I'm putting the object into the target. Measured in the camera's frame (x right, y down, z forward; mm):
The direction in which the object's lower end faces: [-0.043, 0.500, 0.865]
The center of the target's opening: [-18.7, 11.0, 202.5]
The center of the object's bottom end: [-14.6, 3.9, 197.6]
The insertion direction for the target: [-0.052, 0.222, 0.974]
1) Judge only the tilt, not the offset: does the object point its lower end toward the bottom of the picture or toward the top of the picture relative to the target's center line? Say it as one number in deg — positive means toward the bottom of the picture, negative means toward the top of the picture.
17
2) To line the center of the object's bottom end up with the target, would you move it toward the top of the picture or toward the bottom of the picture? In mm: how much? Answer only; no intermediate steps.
5.8 mm down
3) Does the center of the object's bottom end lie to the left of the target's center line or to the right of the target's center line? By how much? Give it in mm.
3.7 mm right
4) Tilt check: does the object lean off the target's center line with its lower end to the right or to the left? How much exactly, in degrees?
0°
